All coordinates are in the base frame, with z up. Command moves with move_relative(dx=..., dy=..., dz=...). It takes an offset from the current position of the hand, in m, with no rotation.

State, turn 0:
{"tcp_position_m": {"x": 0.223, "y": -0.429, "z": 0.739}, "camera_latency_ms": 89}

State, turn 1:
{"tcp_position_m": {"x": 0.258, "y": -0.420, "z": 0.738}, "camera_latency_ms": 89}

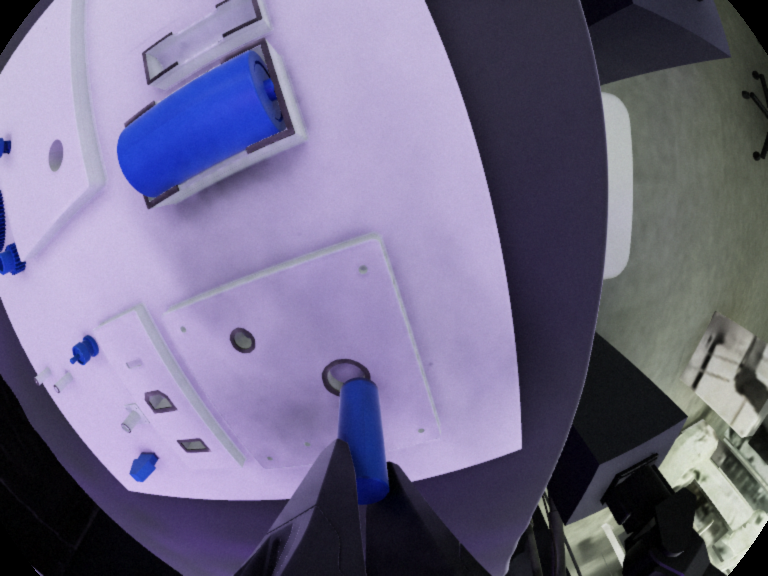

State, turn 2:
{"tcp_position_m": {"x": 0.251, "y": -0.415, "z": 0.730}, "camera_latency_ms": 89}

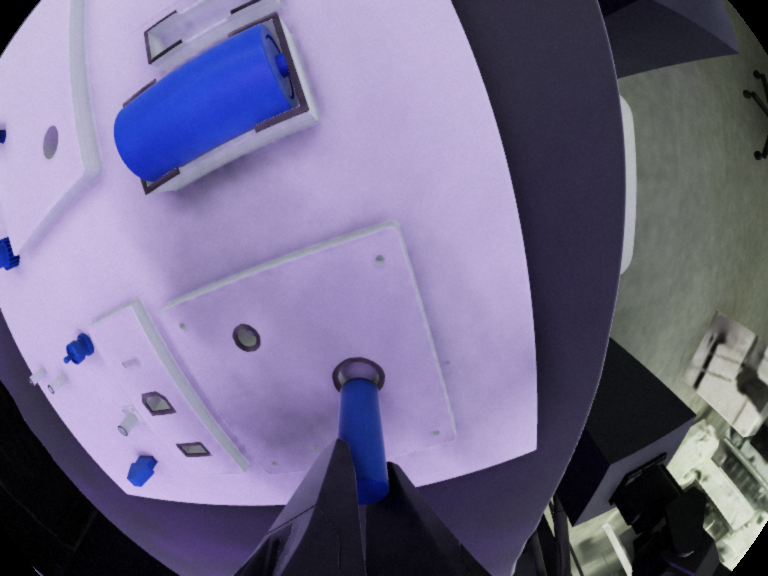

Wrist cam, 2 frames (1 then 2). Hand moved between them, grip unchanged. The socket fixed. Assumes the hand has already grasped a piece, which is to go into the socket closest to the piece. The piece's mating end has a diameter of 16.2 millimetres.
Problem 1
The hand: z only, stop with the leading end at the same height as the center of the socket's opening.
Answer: move_relative(dx=0.000, dy=0.000, dz=-0.003)

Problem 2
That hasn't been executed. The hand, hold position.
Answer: move_relative(dx=0.000, dy=0.000, dz=0.000)
